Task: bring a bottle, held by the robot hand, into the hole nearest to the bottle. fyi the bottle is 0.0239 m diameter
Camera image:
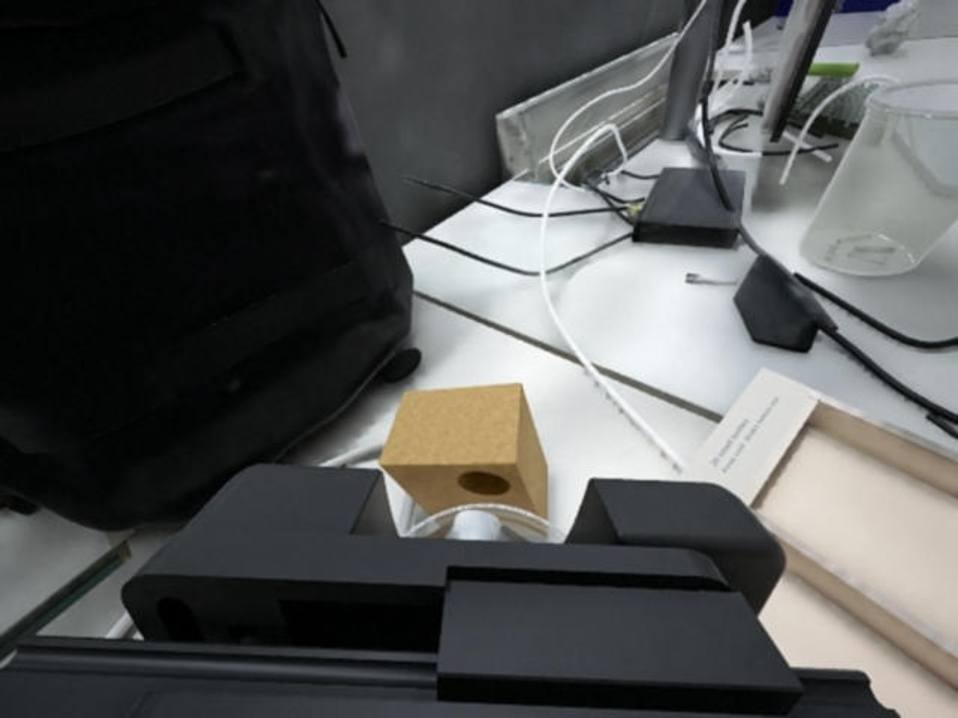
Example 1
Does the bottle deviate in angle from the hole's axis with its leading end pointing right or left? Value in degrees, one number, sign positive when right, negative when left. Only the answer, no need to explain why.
-1
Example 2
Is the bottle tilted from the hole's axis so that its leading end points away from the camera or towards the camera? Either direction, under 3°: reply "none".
away
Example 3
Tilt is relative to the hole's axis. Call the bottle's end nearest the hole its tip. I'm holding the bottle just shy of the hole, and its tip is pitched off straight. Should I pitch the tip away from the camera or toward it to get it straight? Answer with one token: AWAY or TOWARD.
TOWARD
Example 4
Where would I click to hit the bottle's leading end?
[477, 520]
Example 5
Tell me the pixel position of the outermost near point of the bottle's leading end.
[479, 509]
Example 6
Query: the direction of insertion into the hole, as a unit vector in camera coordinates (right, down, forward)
[0.14, -0.72, 0.68]
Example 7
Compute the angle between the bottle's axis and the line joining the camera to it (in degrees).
65°
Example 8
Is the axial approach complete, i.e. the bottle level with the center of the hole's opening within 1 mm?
no
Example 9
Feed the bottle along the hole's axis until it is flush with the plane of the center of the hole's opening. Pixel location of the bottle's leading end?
[482, 485]
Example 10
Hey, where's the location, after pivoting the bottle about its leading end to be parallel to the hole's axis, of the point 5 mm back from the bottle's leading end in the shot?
[476, 532]
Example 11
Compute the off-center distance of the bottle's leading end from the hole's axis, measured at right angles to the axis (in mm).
1.7 mm
